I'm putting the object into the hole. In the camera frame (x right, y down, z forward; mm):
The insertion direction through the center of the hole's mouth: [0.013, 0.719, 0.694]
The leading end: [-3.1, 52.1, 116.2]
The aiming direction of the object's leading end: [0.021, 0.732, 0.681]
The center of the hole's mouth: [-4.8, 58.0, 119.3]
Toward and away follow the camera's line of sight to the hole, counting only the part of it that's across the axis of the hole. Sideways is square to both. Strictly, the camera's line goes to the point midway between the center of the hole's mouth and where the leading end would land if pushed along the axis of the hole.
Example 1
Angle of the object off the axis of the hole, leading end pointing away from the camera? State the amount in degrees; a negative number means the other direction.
-1
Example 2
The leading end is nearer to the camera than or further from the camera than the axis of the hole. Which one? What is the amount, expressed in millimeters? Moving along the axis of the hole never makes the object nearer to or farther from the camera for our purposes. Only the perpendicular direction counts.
1.5 mm further
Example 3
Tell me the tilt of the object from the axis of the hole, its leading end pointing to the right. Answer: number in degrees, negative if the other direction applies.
0
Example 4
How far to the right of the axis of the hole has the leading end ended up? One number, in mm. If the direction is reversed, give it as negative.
2.0
